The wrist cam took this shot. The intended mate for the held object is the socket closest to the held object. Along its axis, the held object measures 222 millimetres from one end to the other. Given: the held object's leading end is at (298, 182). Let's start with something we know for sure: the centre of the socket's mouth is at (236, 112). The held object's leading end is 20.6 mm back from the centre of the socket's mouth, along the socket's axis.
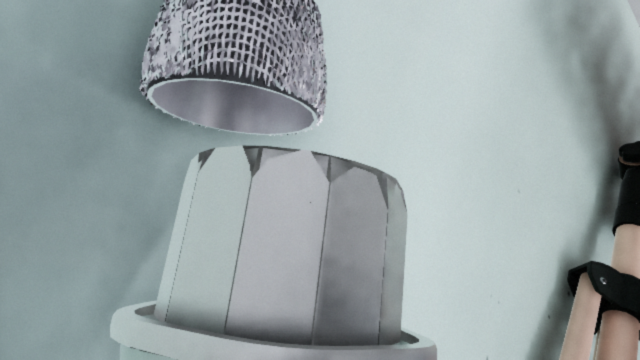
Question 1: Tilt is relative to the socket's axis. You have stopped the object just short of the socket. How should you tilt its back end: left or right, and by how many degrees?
Right, 3°
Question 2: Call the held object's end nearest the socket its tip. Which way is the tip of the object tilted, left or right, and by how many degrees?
Right, 3 degrees
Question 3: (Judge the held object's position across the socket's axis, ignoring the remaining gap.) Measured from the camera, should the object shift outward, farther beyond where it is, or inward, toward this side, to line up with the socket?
Outward
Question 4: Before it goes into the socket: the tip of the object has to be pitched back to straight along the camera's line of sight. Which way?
Toward the lens
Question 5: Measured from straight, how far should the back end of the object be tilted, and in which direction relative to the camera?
7°, away from the camera
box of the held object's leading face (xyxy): [191, 143, 403, 206]
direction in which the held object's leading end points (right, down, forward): [0.11, -0.96, 0.27]
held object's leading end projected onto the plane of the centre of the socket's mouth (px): (307, 84)
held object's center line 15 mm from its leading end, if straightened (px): (291, 260)
